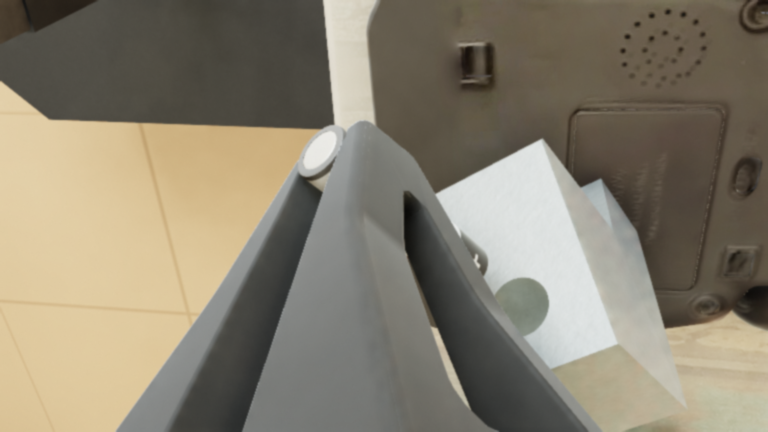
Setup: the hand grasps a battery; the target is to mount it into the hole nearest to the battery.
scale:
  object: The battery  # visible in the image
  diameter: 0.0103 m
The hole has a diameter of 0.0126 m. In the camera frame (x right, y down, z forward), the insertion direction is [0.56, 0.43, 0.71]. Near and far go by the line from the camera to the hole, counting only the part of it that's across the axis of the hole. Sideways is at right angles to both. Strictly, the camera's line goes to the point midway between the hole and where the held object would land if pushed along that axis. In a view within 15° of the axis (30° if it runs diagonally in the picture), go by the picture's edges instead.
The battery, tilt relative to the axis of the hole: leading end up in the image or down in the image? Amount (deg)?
0 degrees

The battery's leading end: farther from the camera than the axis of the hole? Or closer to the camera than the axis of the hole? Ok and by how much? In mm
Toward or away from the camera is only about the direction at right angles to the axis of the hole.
9 mm farther

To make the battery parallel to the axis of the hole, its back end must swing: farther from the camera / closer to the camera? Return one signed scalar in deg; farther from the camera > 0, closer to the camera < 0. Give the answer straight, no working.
-8
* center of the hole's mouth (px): (518,306)
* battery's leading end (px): (470,272)
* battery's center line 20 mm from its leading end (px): (410,223)
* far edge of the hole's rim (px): (498,290)
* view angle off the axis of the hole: 32 degrees
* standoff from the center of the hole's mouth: 8 mm
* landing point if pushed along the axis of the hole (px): (488,285)
